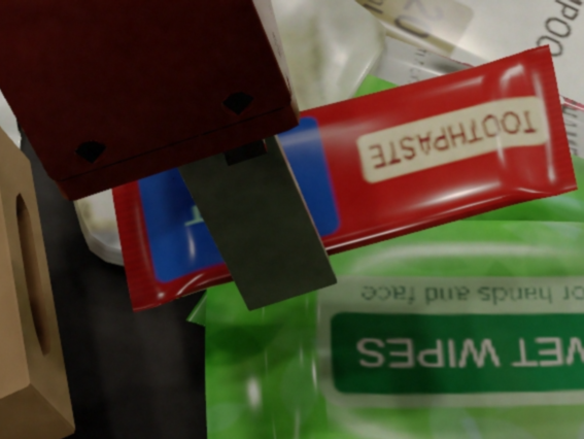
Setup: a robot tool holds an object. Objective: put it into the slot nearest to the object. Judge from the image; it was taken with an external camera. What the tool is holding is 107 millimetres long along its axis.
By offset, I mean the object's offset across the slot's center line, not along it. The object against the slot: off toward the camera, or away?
away
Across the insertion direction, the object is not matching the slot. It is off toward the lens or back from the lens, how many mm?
Back from the lens, 5.6 mm.
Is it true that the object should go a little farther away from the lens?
No
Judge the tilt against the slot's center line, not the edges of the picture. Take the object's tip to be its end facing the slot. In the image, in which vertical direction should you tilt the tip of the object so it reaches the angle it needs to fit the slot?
Down
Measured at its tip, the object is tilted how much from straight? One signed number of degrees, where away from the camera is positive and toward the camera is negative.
-10°
